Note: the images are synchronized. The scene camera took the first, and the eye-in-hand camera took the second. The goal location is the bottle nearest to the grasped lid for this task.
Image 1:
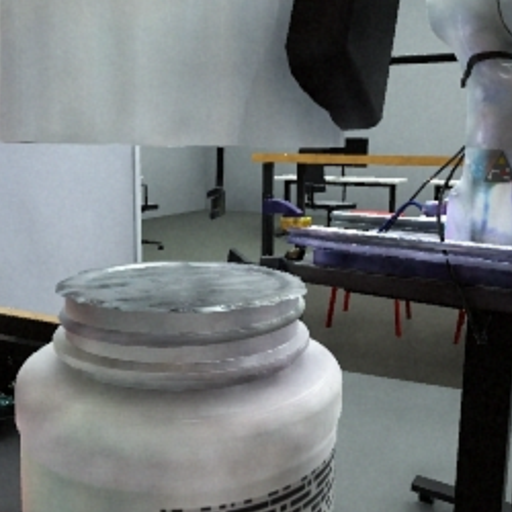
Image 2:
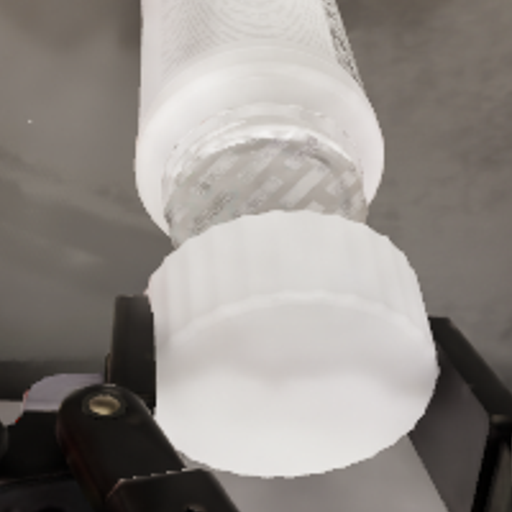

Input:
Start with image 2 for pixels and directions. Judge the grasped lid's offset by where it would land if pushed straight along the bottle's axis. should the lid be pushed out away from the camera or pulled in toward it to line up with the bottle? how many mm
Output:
pulled in toward the camera, 5.1 mm
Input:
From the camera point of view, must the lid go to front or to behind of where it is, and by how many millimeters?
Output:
To front, 5.1 mm
